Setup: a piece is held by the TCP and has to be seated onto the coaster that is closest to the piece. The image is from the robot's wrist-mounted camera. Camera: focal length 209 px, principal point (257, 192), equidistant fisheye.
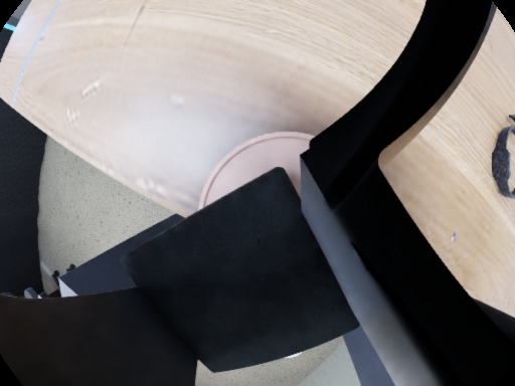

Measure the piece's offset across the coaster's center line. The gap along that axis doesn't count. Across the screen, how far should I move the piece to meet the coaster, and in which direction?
16.6 mm to the right
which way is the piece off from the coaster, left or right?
left
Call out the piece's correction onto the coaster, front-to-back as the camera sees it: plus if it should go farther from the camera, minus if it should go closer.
-5.2 mm
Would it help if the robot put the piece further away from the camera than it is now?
No
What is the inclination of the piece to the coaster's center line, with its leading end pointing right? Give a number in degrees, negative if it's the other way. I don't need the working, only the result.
1
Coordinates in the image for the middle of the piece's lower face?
(254, 240)
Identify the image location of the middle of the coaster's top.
(287, 224)
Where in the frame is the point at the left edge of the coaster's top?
(203, 225)
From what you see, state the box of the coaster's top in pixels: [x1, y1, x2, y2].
[203, 137, 366, 296]
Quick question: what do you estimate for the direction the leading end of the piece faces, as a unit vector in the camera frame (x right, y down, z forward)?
[0.07, -0.12, 0.99]
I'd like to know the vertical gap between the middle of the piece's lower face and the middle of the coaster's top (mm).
8.5 mm
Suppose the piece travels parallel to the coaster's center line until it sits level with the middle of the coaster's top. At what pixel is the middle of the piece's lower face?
(255, 234)
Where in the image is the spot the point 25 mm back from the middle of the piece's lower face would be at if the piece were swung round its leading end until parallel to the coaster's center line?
(249, 263)
